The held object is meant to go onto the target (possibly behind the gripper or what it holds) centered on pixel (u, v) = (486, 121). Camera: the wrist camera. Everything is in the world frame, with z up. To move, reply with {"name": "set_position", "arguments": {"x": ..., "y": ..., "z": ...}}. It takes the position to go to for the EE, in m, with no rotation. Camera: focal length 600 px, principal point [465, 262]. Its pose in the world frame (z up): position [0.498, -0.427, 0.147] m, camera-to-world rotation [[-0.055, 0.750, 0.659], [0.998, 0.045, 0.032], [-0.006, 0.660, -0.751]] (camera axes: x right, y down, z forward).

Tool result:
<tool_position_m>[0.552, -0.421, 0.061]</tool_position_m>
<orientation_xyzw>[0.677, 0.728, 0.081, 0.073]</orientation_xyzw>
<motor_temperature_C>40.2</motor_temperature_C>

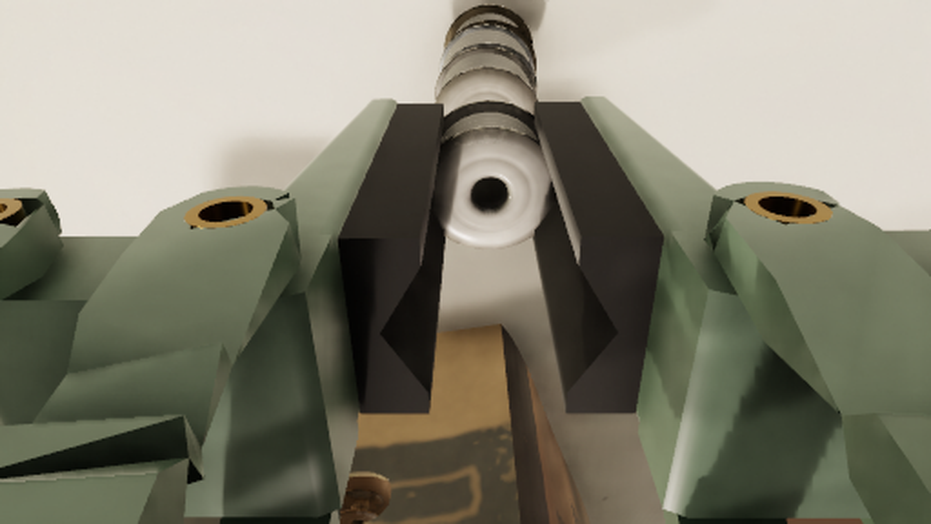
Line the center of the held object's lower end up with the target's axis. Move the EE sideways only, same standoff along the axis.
{"name": "set_position", "arguments": {"x": 0.556, "y": -0.421, "z": 0.061}}
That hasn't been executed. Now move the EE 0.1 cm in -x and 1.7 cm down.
{"name": "set_position", "arguments": {"x": 0.551, "y": -0.421, "z": 0.044}}
